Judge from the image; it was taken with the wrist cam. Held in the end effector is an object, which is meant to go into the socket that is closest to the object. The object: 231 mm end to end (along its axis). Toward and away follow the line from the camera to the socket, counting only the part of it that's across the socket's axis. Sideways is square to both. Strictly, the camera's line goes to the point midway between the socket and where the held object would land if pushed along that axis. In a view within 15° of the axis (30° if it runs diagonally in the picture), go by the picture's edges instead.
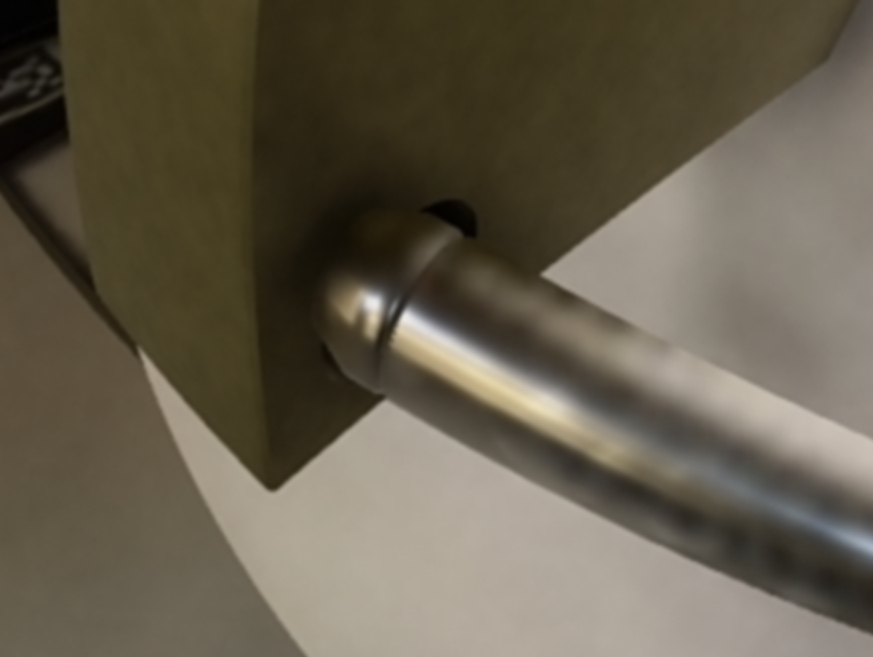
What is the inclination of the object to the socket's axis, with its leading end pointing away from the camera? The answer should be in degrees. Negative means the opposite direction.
-6
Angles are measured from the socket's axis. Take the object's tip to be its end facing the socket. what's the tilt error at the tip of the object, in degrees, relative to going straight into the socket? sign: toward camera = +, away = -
+6°
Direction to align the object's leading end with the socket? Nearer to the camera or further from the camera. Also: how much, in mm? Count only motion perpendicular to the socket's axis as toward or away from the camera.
10.8 mm further
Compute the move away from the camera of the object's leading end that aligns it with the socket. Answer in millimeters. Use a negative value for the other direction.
10.8
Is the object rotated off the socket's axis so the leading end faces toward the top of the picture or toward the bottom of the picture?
down
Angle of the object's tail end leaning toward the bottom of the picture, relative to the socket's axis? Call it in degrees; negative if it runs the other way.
-7
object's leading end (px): [338, 260]
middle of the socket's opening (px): [402, 293]
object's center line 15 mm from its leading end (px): [545, 394]
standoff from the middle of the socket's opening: 0.3 mm
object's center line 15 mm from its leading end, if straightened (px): [522, 419]
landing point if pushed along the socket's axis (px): [335, 257]
